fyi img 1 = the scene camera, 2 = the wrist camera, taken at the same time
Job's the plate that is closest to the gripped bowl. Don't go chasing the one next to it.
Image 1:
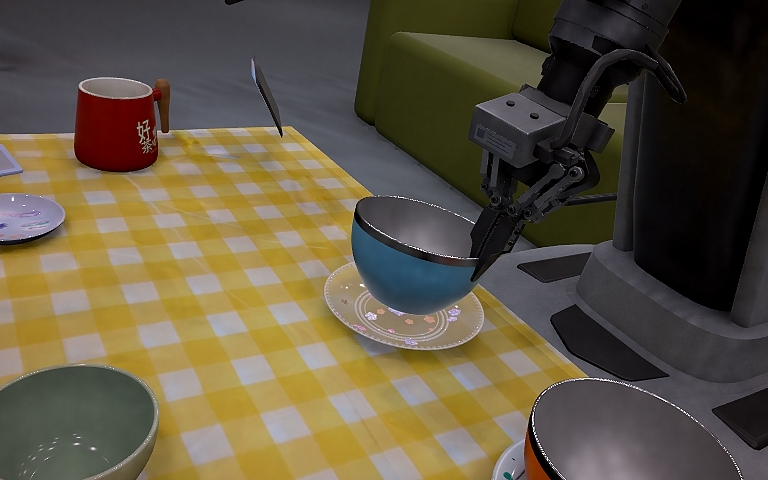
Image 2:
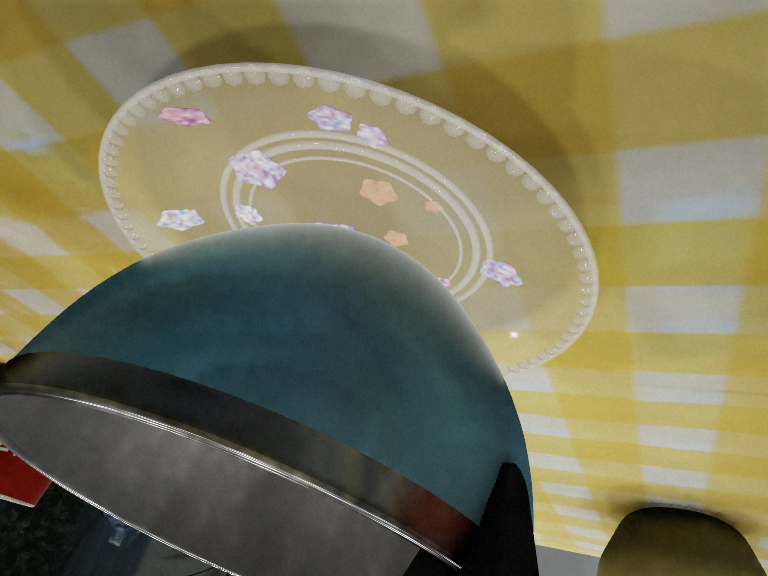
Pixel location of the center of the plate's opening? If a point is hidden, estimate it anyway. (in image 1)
(404, 298)
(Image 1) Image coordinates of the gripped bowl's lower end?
(403, 295)
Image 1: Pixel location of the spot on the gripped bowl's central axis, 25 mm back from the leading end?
(411, 270)
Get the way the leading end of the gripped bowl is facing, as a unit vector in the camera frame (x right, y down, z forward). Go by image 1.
[-0.27, 0.89, 0.36]
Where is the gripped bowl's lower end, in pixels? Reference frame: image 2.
(352, 308)
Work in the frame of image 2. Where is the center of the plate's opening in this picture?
(340, 277)
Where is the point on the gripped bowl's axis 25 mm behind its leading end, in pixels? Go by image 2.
(320, 379)
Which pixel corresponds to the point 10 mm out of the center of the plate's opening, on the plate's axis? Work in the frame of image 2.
(330, 305)
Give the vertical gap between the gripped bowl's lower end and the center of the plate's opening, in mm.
7.4
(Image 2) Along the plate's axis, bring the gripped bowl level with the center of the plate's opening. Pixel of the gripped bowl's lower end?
(359, 287)
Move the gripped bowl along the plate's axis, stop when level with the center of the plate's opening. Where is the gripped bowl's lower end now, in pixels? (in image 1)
(402, 302)
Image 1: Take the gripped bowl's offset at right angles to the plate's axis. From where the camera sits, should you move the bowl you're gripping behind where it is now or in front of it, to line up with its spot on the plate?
Behind
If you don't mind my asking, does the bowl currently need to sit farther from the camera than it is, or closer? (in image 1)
farther
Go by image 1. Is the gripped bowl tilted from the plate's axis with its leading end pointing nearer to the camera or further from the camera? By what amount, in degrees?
6 deg nearer
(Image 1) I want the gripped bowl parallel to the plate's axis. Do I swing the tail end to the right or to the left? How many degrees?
5 deg left
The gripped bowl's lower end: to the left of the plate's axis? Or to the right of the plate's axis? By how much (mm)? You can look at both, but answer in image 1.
1.5 mm left
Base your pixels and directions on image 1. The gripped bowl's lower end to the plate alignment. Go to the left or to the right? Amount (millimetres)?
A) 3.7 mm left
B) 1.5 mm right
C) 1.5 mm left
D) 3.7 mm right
B
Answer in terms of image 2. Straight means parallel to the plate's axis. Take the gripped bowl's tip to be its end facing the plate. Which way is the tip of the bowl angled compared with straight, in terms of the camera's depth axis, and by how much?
Away from the camera, 6°
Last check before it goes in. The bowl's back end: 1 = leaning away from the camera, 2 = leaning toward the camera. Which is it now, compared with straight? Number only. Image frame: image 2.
2
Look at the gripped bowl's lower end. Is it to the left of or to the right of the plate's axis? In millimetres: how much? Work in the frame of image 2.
6.3 mm right
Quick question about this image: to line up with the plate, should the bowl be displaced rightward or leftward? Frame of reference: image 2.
It should be displaced leftward.
